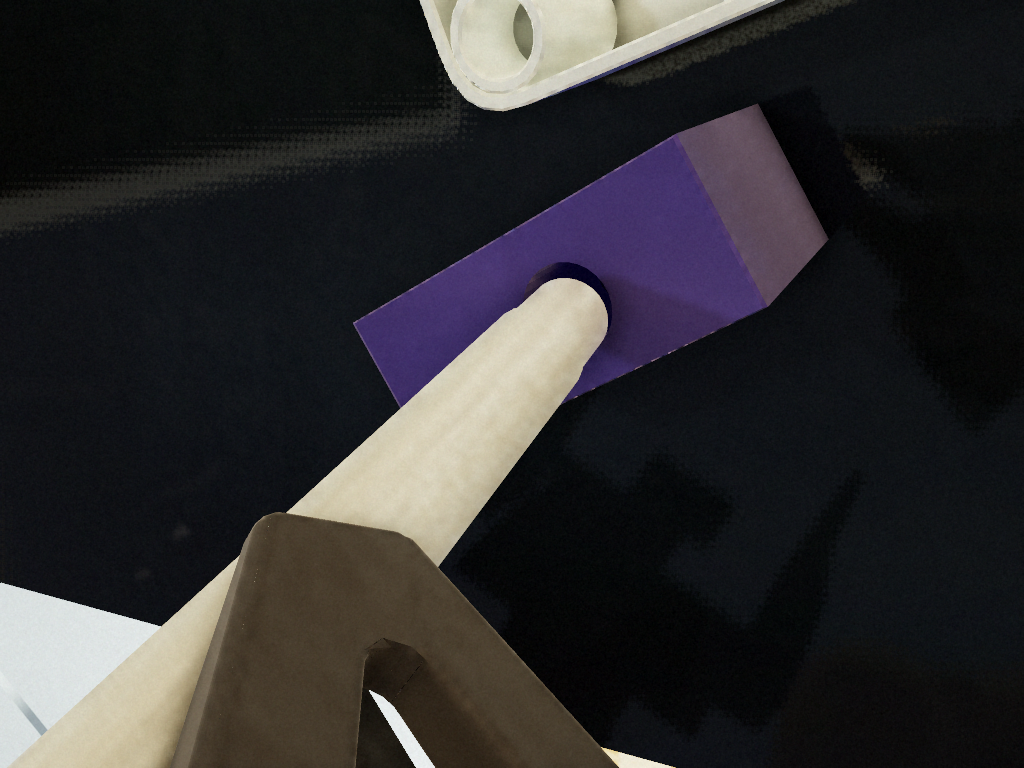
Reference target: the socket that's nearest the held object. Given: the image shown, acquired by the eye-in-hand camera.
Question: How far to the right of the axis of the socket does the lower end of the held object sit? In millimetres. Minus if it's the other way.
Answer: 3.5

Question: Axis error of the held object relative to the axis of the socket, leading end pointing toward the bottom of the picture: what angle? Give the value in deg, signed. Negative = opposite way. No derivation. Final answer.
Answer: -3

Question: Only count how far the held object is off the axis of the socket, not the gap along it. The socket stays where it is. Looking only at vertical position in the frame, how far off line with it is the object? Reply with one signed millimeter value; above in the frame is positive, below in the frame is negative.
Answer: +1.2 mm

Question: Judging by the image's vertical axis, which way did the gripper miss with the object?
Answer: Up

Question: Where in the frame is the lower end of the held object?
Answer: (569, 316)

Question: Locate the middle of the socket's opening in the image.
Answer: (566, 309)

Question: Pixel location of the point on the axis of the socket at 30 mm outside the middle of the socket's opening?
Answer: (487, 360)

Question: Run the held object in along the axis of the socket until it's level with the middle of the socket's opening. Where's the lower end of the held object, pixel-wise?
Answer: (587, 303)

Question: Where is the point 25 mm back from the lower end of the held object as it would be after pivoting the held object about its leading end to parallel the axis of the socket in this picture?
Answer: (501, 361)
